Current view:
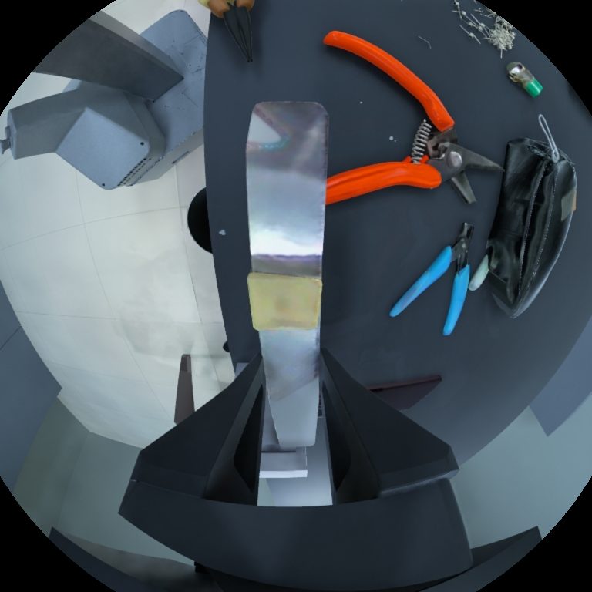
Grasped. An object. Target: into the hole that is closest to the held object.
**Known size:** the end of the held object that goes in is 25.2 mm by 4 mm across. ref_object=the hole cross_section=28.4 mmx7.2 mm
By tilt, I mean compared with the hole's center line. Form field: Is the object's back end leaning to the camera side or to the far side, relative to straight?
The back end leans 4° to the far side.
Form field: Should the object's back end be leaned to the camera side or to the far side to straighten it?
The back end should be leaned 4° to the camera side.
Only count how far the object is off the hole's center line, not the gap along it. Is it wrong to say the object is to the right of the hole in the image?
No
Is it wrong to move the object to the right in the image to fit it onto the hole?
Yes
